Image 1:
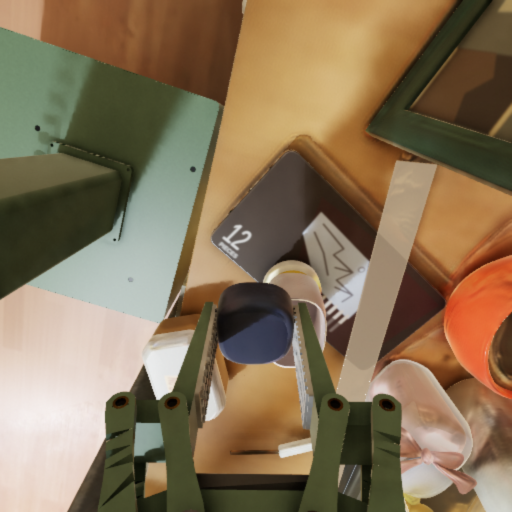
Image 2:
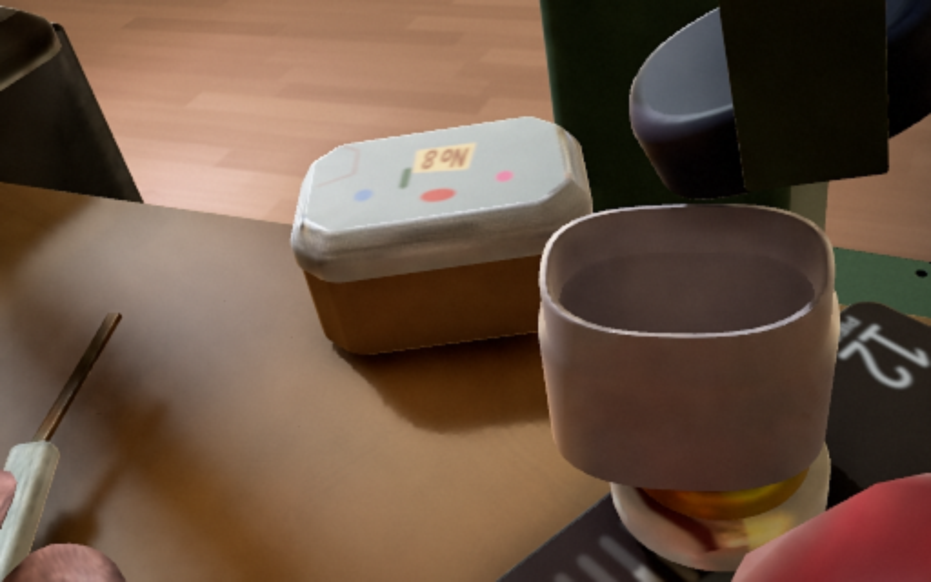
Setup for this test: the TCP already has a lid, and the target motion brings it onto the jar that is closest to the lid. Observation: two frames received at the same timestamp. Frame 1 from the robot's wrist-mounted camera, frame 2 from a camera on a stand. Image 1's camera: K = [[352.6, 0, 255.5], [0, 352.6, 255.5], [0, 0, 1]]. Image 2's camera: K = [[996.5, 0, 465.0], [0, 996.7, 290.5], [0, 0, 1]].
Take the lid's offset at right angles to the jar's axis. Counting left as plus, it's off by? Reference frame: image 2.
-22.3 mm
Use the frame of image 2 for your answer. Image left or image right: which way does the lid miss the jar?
Image right
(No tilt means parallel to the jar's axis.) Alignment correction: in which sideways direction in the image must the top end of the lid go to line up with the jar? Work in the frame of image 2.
Right
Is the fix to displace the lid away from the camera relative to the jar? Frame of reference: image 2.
No
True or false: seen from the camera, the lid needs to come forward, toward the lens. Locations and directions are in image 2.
True
